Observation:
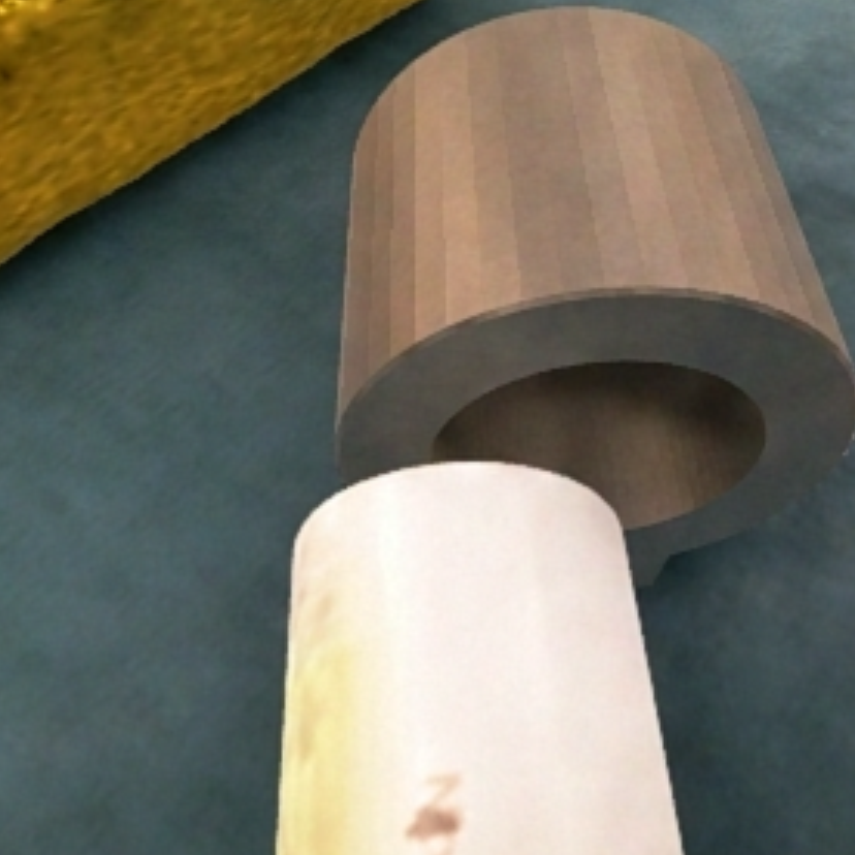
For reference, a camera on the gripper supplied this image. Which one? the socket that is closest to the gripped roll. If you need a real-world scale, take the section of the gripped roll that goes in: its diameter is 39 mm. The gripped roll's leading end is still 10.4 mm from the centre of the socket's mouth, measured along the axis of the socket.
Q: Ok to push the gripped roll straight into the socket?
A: Not yet. Move the gripped roll 17.9 mm right and 3.2 mm farther from the camera. Then push it straight in.
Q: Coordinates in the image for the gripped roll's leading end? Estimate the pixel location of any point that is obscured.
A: (458, 535)
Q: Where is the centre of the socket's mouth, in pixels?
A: (596, 459)
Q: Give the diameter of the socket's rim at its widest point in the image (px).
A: 339 px
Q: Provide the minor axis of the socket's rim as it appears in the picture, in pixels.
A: 170 px
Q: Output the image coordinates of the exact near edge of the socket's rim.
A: (598, 360)
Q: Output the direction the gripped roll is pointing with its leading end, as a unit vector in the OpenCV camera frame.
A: [-0.06, -0.75, 0.66]
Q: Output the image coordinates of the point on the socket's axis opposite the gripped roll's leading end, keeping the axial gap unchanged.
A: (607, 534)
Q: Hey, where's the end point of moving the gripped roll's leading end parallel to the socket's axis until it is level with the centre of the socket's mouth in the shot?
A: (455, 458)
